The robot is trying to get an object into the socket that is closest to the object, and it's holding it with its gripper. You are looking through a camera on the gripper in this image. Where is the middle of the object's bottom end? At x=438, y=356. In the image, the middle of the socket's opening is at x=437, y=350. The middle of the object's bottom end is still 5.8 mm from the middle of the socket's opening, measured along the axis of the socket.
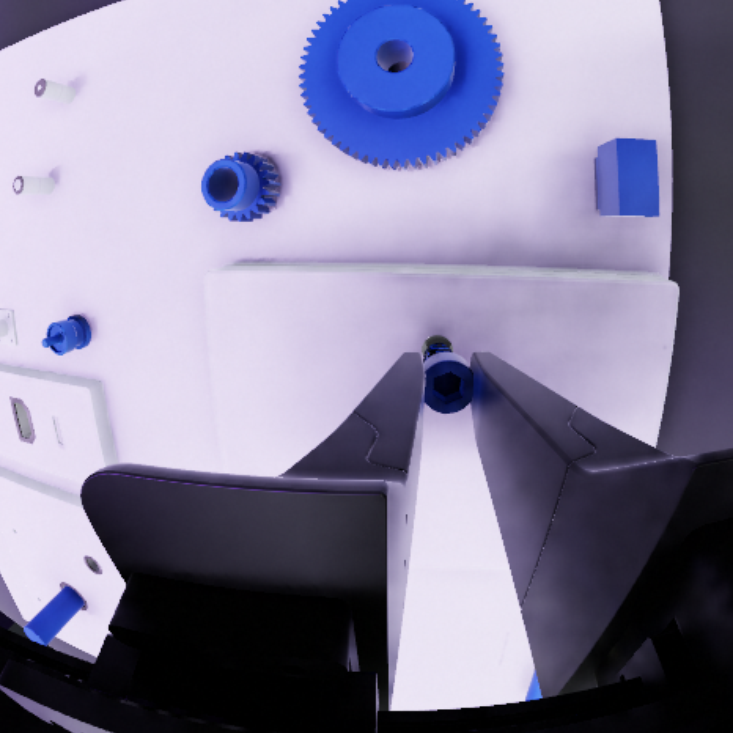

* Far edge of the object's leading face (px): x=436, y=370
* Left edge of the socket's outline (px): x=422, y=348
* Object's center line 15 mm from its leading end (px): x=442, y=371
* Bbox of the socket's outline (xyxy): [422, 335, 452, 365]
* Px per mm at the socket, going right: 3.4
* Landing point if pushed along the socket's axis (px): x=438, y=351
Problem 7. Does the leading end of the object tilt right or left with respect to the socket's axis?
Left
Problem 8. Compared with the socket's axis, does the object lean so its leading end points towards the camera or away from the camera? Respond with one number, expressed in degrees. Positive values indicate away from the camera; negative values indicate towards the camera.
2
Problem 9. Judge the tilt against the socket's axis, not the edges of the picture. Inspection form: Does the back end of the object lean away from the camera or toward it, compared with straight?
The back end leans 2° toward the camera.
